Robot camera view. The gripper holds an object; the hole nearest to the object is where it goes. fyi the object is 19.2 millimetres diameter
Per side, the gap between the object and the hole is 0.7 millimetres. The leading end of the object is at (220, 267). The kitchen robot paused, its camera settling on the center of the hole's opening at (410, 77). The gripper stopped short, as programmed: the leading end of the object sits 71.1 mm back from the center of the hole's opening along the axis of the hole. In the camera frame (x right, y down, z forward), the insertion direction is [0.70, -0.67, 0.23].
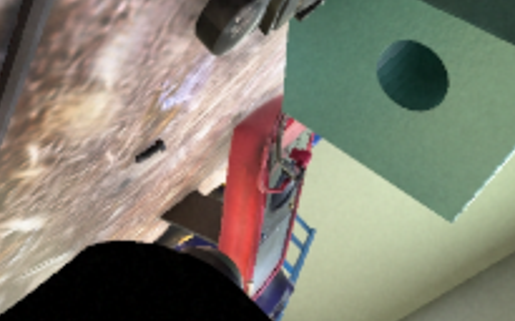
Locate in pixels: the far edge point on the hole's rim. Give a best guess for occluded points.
(389, 98)
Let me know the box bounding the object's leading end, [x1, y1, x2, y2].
[194, 242, 246, 291]
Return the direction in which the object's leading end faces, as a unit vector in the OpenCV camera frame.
[0.59, -0.64, 0.49]
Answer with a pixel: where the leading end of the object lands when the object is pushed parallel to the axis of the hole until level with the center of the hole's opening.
(395, 96)
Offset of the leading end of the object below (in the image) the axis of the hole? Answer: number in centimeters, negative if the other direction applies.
0.09
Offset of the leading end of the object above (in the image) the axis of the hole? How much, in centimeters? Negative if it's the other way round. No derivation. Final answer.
-0.09
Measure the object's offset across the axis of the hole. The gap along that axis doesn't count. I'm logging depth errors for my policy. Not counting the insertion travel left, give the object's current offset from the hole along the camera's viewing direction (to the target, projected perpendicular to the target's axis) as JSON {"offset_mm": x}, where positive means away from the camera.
{"offset_mm": 8.4}
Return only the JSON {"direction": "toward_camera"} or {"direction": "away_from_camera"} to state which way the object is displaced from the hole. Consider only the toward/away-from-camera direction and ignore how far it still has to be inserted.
{"direction": "away_from_camera"}
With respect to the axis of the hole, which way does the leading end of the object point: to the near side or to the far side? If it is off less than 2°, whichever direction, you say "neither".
Far side
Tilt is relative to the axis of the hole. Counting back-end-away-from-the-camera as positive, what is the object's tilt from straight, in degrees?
-16 degrees
